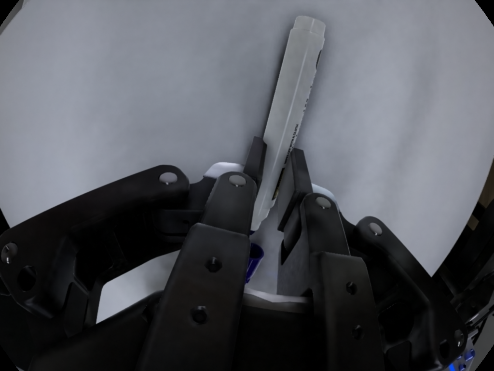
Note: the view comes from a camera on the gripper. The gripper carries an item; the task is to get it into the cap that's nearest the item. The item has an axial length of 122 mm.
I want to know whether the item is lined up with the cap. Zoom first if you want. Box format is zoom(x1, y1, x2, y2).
zoom(210, 180, 310, 280)
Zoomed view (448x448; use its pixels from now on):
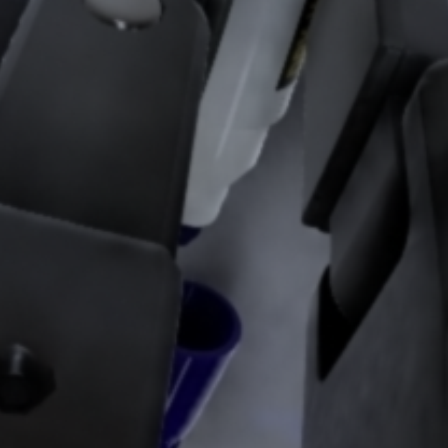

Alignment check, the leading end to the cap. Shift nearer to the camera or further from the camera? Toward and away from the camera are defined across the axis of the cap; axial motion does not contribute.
Nearer

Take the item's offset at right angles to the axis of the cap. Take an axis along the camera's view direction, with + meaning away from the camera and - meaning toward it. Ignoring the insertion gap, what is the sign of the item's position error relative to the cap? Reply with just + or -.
+

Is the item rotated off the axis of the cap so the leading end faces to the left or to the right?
Right

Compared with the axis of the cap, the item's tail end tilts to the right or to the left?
Left

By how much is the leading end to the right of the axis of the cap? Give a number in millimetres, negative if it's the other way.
-6

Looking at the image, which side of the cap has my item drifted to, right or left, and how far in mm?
Left, 6 mm
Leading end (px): (180, 243)
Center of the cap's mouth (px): (192, 316)
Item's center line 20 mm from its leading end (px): (213, 140)
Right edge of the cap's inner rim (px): (233, 333)
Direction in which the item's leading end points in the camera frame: [-0.20, 0.82, 0.54]

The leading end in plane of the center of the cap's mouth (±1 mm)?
No
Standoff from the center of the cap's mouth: 10 mm
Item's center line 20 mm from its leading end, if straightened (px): (223, 135)
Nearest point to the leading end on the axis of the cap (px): (212, 271)
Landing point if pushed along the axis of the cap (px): (162, 289)
